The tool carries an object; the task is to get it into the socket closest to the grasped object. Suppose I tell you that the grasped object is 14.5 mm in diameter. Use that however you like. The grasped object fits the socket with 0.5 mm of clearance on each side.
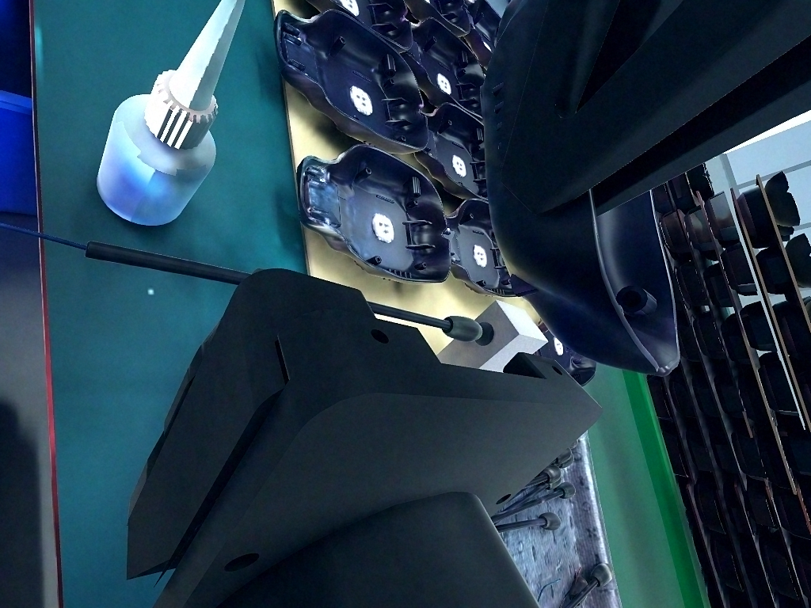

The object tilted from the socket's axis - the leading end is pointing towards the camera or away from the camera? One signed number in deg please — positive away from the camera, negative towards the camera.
-0.4

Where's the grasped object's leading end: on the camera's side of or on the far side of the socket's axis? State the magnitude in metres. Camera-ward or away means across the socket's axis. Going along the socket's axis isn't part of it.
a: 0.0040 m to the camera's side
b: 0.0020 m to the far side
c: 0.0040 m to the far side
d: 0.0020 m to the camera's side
a

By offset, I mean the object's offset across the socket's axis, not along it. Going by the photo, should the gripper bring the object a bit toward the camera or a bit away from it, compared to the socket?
A bit away from the camera, 4.0 mm.
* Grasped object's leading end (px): (476, 331)
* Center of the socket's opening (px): (483, 333)
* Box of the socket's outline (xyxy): [473, 322, 494, 345]
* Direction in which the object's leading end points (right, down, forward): [0.72, 0.18, 0.67]
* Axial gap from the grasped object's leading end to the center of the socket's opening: 0.0139 m
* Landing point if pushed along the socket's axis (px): (488, 334)
